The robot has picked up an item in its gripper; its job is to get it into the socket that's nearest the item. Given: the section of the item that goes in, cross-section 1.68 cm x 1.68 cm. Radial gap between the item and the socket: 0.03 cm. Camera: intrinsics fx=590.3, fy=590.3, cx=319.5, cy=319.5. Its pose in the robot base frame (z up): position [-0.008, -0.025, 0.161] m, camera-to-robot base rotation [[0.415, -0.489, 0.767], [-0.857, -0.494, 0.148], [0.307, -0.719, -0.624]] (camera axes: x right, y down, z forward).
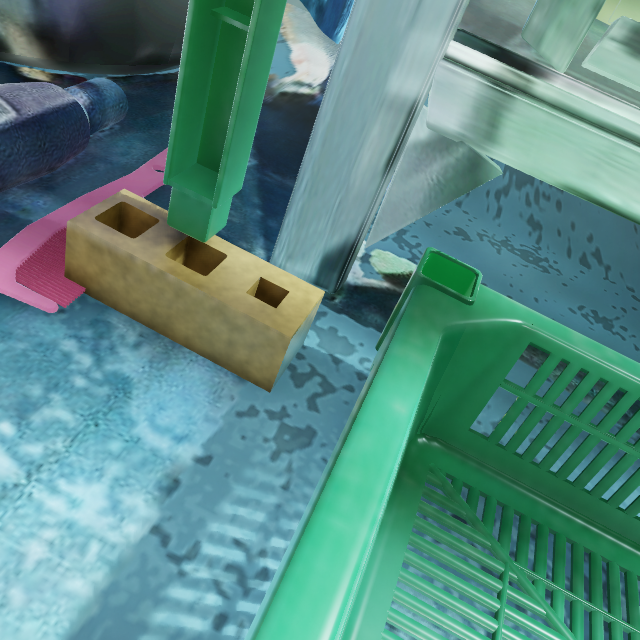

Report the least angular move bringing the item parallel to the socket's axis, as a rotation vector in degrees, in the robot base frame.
[1, 0, 0]

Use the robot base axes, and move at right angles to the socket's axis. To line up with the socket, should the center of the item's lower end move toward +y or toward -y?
-y

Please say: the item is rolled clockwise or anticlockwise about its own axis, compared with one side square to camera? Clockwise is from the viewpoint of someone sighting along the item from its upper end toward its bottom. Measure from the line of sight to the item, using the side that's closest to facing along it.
Clockwise

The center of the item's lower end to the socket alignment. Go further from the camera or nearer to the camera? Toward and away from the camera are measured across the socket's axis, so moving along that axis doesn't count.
Nearer

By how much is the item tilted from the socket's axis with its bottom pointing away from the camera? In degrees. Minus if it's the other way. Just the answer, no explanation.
0

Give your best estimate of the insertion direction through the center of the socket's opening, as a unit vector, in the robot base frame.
[0.00, 0.00, -1.00]

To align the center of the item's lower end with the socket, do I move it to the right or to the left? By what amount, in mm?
Right, 2.5 mm

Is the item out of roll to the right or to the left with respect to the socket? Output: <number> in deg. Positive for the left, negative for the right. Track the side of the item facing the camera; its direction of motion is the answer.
0

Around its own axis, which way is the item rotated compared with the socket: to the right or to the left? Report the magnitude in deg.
0°

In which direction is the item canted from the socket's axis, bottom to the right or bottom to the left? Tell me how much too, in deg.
Right, 1°

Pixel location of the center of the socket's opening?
(197, 255)

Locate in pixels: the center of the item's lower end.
(196, 226)

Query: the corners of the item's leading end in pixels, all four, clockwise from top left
(164, 225), (188, 207), (226, 226), (204, 245)

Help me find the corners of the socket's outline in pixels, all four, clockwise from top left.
(163, 255), (189, 235), (228, 255), (205, 277)

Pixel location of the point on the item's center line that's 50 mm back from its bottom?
(221, 97)

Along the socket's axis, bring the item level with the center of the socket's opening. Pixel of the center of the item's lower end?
(193, 238)

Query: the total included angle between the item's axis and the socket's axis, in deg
1°
